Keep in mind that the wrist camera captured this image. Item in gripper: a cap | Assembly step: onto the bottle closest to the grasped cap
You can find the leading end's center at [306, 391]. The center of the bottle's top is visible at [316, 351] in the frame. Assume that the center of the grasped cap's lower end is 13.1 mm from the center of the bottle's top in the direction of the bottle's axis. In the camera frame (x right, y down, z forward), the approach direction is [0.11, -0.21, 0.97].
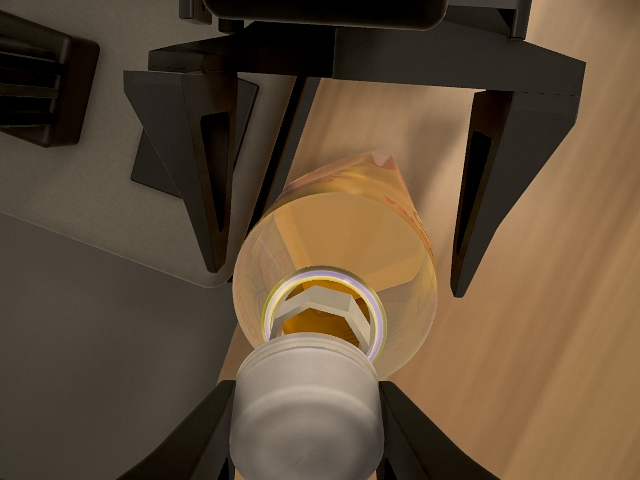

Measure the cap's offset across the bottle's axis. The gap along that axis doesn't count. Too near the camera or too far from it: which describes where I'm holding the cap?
Too far from it.
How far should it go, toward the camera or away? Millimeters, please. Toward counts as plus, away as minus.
+3.2 mm
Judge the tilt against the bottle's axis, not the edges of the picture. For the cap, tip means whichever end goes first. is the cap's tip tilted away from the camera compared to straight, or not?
no
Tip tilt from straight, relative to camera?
12° toward the camera.
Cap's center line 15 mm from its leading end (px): [307, 448]
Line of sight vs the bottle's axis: 25 deg
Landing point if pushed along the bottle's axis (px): [314, 363]
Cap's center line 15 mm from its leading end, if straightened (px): [295, 431]
